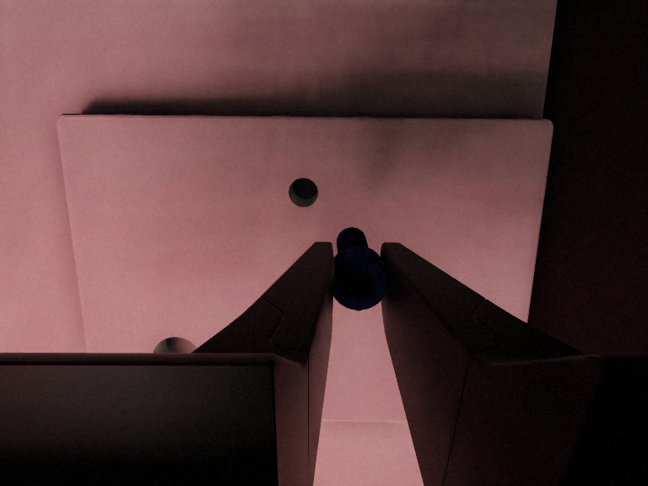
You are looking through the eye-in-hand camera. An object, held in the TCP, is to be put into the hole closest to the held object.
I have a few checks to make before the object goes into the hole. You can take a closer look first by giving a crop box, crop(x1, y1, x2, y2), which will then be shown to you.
crop(260, 130, 430, 300)
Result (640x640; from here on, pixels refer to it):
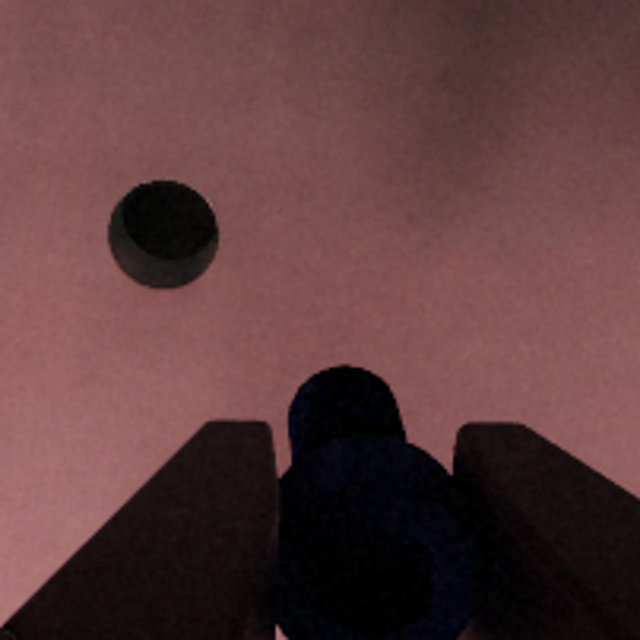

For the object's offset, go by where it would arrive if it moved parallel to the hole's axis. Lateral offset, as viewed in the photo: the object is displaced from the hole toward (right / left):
Right

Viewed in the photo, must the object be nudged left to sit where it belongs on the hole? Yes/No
Yes

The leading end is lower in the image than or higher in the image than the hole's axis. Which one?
lower

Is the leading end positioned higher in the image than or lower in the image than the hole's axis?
lower

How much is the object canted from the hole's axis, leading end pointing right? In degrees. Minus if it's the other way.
-0.9
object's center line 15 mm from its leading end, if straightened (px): (354, 475)
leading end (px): (342, 415)
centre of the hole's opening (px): (163, 234)

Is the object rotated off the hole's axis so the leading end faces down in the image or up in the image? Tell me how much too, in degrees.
4.9° up

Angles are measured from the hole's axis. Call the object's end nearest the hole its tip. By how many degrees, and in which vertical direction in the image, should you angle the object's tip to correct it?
4.9° down
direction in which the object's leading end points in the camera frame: [-0.01, -0.34, 0.94]

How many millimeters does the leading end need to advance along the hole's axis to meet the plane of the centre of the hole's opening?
Hard to tell from nearly end-on: probably 18 to 34 mm. A side view would help.
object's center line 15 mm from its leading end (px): (357, 493)
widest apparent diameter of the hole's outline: 109 px
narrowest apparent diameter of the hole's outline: 106 px
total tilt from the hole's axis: 4.9°
